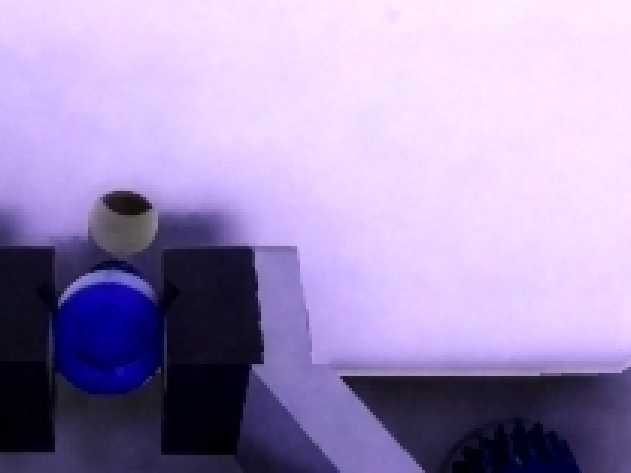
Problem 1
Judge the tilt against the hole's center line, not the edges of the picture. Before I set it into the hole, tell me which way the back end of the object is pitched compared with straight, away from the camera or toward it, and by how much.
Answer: Toward the camera by 15°
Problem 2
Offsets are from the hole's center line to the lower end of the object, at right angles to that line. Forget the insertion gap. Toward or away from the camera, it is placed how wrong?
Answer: Too far away from the camera
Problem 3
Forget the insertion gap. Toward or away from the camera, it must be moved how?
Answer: Toward the camera
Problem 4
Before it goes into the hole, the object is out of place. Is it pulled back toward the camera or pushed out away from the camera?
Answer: Pushed out
